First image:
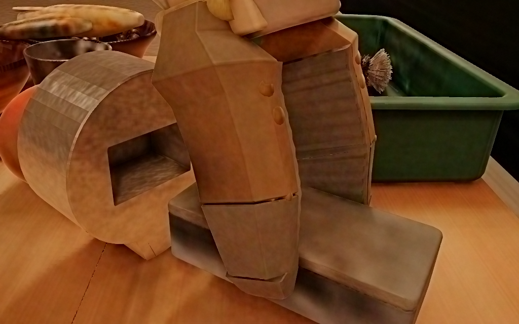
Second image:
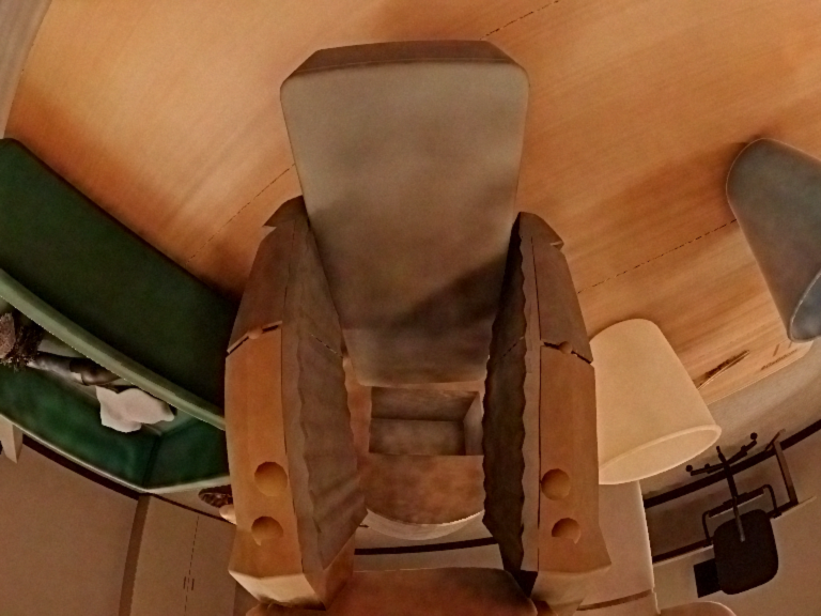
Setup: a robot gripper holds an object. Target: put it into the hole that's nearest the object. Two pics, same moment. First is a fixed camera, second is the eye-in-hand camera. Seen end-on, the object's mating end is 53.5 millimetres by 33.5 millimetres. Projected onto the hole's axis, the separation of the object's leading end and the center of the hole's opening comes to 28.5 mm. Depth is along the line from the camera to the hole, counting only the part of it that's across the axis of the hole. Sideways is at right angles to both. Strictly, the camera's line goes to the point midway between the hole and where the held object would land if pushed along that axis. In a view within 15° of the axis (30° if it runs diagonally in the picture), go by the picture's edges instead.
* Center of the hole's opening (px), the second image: (427, 421)
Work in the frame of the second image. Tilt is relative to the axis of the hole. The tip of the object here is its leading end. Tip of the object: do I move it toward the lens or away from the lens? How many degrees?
Toward the lens, 3°
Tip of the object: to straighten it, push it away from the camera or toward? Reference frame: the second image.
Toward
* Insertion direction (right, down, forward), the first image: [-0.77, -0.34, 0.54]
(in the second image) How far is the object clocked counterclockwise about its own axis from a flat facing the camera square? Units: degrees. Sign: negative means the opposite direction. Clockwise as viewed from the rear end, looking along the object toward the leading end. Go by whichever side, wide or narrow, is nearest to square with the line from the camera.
0
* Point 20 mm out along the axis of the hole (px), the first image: (177, 172)
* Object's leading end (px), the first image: (198, 204)
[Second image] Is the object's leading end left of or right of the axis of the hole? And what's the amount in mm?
Left, 11.3 mm
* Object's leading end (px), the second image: (420, 352)
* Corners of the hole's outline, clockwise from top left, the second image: (371, 386), (479, 391), (486, 455), (367, 452)
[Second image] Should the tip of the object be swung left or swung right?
It should be swung left.
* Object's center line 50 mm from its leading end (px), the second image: (415, 270)
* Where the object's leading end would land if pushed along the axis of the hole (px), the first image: (164, 185)
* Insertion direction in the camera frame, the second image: [-0.10, 0.66, 0.74]
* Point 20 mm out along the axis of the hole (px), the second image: (433, 401)
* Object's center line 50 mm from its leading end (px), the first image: (277, 235)
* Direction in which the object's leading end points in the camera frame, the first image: [-0.86, -0.27, 0.43]
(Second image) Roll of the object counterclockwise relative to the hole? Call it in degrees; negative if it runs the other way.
1
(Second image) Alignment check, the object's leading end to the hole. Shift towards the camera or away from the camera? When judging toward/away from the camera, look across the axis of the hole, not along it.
Towards
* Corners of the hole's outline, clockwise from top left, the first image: (106, 147), (189, 117), (190, 170), (114, 206)
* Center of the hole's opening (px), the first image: (153, 160)
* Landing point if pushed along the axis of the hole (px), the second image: (413, 385)
